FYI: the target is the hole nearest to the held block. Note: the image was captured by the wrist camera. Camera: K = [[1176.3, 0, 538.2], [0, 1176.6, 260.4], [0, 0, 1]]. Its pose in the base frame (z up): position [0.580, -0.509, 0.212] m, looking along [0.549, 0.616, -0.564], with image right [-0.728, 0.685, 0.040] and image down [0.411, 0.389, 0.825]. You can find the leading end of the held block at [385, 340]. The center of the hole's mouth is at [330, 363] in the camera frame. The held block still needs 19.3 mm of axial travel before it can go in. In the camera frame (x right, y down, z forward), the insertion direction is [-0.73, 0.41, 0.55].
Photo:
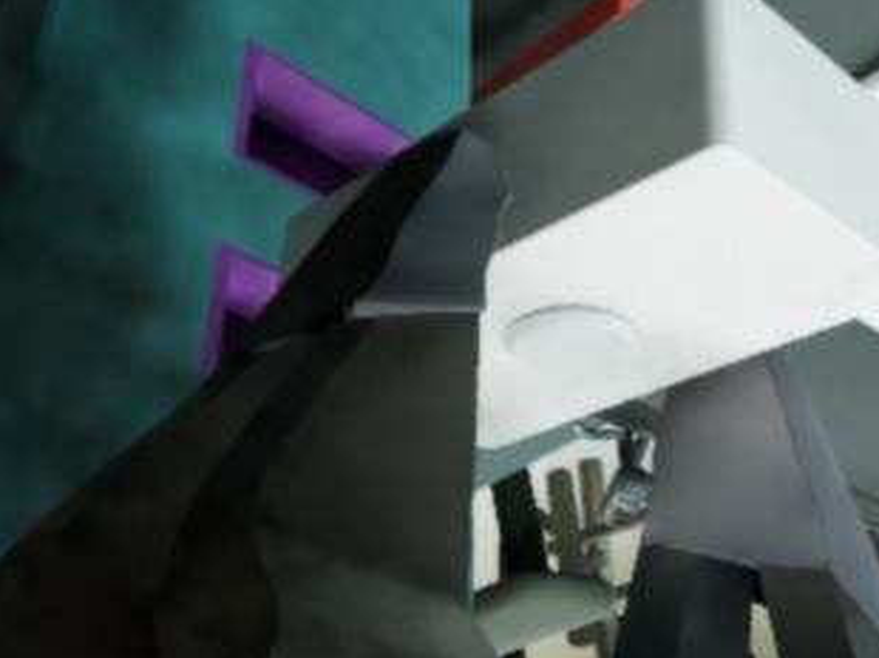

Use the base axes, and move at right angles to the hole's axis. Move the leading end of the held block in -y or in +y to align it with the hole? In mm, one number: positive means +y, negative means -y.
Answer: 5.4

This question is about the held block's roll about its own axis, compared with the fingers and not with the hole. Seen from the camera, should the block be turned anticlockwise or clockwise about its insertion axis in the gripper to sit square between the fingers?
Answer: Clockwise

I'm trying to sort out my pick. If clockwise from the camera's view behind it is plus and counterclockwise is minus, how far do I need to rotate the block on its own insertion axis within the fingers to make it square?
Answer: 7°

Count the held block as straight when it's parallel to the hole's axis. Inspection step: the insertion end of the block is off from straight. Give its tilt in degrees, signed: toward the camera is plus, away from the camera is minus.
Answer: -5°

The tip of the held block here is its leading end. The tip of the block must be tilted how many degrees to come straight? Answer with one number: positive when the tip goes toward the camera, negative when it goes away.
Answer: +5°

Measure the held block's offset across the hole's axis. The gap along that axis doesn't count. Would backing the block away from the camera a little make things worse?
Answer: No

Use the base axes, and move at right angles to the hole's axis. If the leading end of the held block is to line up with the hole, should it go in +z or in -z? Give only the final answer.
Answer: -z

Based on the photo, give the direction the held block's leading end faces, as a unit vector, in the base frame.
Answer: [0.99, 0.03, -0.10]

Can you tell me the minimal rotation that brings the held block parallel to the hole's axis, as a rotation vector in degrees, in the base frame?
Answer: [0, -6, -2]

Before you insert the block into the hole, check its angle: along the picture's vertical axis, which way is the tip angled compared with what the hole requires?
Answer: Up

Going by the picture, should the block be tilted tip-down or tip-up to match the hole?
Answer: tip-down

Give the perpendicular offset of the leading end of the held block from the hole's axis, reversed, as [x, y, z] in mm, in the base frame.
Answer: [0.0, 5.4, -6.5]

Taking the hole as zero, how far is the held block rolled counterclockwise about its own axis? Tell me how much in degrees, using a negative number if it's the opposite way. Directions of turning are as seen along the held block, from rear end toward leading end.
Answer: 1
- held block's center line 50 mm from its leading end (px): [668, 209]
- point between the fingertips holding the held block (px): [594, 235]
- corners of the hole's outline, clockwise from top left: [231, 253], [426, 344], [423, 467], [213, 387]
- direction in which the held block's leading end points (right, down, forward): [-0.71, 0.33, 0.62]
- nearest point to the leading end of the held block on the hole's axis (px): [415, 314]
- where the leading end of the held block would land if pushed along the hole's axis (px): [298, 390]
